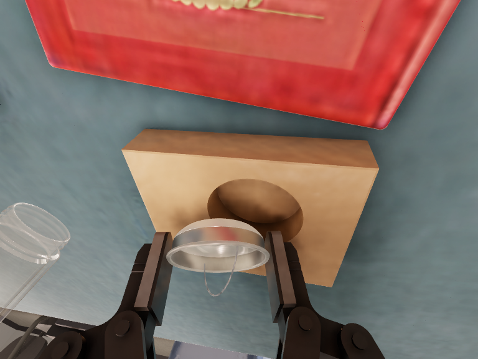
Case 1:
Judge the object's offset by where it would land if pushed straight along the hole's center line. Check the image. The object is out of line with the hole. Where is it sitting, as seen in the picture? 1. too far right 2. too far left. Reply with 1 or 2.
2

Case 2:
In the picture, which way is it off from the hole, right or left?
left

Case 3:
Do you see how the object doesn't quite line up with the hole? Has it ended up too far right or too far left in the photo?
It's ended up too far left.

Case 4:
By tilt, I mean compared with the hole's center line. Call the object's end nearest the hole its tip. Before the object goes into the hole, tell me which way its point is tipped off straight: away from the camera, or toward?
Toward

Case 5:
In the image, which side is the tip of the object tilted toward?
Left

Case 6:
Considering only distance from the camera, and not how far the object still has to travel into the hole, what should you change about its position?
Move it closer to the camera

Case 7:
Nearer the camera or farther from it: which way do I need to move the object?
Nearer the camera.

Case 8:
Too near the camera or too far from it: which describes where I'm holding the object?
Too far from it.
